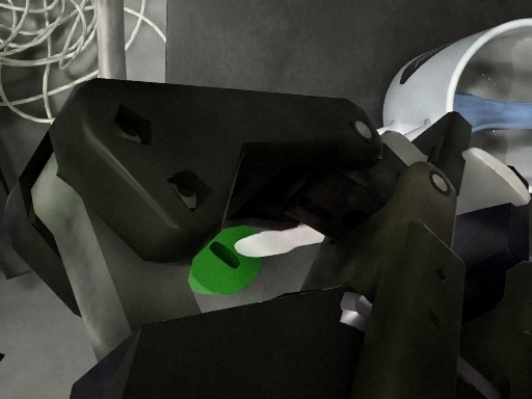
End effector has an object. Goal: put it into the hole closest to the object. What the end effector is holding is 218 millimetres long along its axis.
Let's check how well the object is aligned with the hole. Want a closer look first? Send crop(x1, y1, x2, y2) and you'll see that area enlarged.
crop(180, 190, 290, 300)
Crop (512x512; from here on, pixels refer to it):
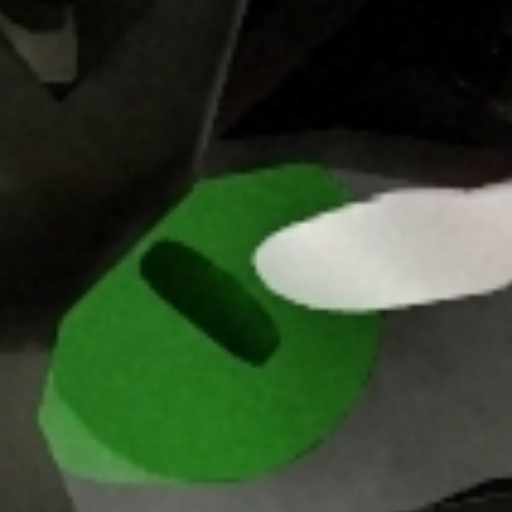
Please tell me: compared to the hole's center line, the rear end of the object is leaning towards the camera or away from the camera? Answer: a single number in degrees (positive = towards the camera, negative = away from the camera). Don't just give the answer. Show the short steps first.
If it were straight, the object would be seen about 16° from end-on
It's seen about 16° from end-on
Its rear end leans 16 - 16 = 0°
Answer: 0
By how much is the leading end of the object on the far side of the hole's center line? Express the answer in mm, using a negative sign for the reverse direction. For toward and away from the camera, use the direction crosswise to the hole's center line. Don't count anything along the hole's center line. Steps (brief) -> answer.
Leading end at (274,282), hole at (212,299)
Gap along the axis ≈ 2.2 mm
Pushed straight in, it lands at (269,284)
Its miss has a component of 59.3 px away from the camera
Scale that way ≈ 7.87 px/mm
Offset = 59.3 / 7.87 = 7.5 mm
Answer: 7.5
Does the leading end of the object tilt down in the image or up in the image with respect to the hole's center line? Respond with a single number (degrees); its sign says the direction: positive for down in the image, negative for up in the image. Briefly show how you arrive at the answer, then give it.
Leading end at (274,282)
50 mm back along its center line: (401,245)
If it were straight, that would be at (400,248)
The difference has a component of 2.3 px up in the image
At about 9.52 px/mm, that's 2.3 / 9.52 = 0.2 mm
Its rear end leans asin(0.2 / 50) = 0° that way
Answer: 0
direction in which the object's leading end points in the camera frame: [-0.31, 0.16, 0.94]
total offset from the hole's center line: 7.5 mm
